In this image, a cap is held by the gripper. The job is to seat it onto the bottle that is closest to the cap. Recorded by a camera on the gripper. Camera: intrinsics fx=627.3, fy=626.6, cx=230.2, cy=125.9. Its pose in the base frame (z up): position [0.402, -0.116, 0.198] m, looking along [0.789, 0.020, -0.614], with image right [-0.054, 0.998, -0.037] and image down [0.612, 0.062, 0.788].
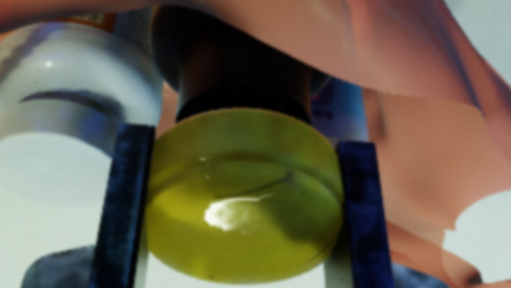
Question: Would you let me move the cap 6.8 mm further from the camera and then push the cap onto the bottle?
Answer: Not yet. Tilt the cap's back end 5° further from the camera, pivoting on its leading end. Then make that move, and guide it straight on.
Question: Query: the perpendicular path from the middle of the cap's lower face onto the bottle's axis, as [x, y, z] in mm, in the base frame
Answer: [6.8, 0.3, 0.0]
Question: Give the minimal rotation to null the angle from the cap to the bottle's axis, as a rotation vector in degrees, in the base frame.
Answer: [1, 5, 0]
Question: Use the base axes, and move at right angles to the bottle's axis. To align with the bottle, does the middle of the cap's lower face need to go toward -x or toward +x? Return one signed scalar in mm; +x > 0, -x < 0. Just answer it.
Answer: 6.8
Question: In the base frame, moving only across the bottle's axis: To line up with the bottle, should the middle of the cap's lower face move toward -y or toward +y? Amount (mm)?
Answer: +y, 0.3 mm
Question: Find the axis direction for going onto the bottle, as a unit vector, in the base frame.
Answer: [0.00, 0.00, -1.00]
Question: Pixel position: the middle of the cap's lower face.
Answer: [241, 175]
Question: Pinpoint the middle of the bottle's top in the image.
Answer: [243, 129]
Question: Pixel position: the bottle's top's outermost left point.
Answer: [174, 127]
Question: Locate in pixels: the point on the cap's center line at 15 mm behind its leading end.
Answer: [241, 238]
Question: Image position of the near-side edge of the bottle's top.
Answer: [244, 84]
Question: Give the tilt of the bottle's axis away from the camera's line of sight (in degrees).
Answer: 52°
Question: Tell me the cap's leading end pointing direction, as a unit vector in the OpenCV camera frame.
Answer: [0.02, -0.73, 0.68]
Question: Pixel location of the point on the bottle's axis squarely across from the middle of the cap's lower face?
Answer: [241, 193]
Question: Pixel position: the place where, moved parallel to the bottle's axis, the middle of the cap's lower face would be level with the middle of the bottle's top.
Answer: [243, 111]
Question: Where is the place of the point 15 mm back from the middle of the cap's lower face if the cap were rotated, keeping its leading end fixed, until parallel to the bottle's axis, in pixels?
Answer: [239, 241]
